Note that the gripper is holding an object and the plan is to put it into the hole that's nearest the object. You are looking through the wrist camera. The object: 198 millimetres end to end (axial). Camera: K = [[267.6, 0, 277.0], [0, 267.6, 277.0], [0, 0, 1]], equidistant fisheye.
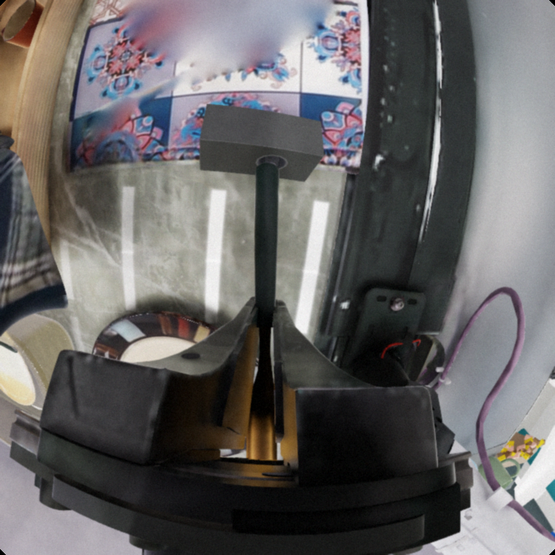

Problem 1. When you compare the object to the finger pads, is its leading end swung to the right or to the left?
left
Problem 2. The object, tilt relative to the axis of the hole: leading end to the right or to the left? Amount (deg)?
left, 0.2 deg
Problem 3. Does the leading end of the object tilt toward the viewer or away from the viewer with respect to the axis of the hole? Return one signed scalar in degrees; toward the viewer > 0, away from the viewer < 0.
-0.4
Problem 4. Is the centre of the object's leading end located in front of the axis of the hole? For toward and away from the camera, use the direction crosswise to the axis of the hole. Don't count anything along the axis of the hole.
yes
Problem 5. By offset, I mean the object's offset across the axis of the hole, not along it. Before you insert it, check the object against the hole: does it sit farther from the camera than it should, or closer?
Closer
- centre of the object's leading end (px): [267, 164]
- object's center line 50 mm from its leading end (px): [265, 248]
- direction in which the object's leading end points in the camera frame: [0.01, -0.99, 0.16]
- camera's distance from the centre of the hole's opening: 17.0 cm
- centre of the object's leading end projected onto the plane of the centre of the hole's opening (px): [267, 152]
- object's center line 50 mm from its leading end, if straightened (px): [265, 248]
